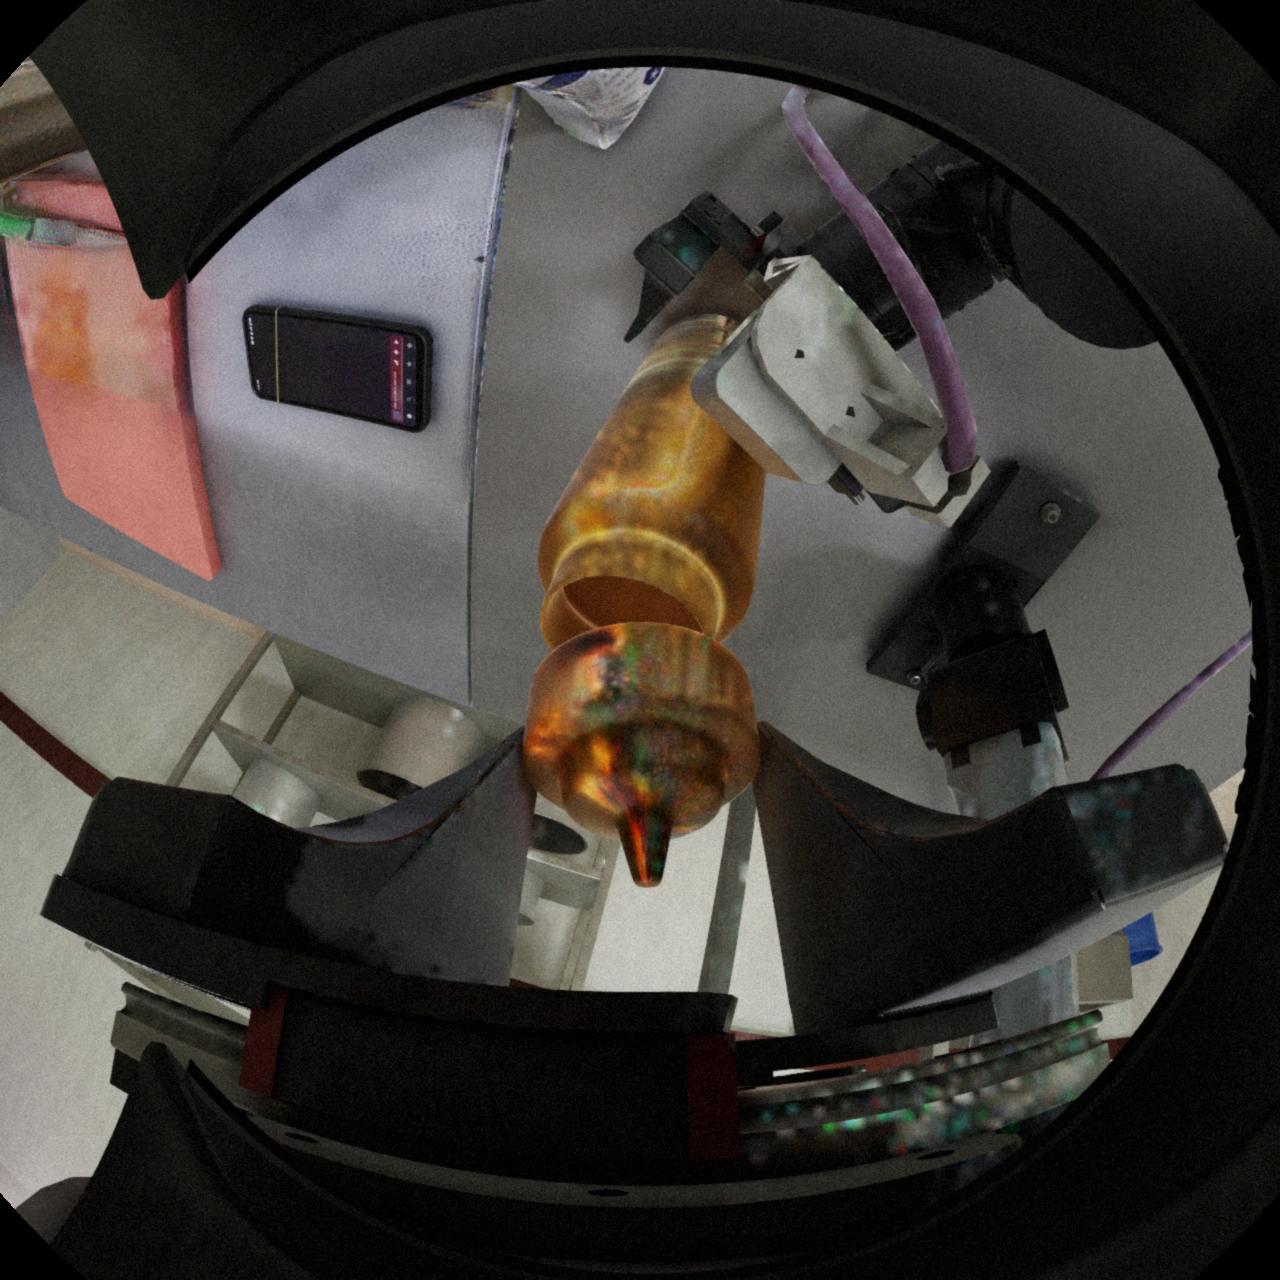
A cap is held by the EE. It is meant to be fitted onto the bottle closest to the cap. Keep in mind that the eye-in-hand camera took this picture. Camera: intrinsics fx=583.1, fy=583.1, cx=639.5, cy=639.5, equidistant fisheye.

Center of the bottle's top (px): [622, 641]
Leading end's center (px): [640, 703]
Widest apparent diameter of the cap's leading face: 222 px
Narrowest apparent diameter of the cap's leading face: 144 px
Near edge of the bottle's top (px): [639, 577]
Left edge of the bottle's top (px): [537, 616]
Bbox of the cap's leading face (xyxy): [529, 620, 750, 764]
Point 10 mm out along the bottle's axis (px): [614, 667]
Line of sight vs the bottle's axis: 49°
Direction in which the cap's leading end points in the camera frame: [-0.02, -0.69, 0.72]

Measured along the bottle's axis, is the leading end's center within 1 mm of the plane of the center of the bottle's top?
No
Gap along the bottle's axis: 22.1 mm
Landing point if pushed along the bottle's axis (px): [657, 641]

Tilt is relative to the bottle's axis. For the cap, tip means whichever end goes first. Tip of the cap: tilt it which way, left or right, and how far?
12° to the right

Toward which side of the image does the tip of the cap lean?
Left

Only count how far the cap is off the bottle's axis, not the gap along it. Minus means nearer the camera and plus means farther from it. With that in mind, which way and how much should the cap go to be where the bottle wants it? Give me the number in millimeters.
+4.2 mm

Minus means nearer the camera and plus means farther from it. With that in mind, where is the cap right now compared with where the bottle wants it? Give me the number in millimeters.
-4.2 mm

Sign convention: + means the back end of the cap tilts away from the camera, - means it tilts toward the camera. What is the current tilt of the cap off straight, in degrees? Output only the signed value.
-6

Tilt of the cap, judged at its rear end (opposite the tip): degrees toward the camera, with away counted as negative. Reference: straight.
6°
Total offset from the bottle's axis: 10.2 mm
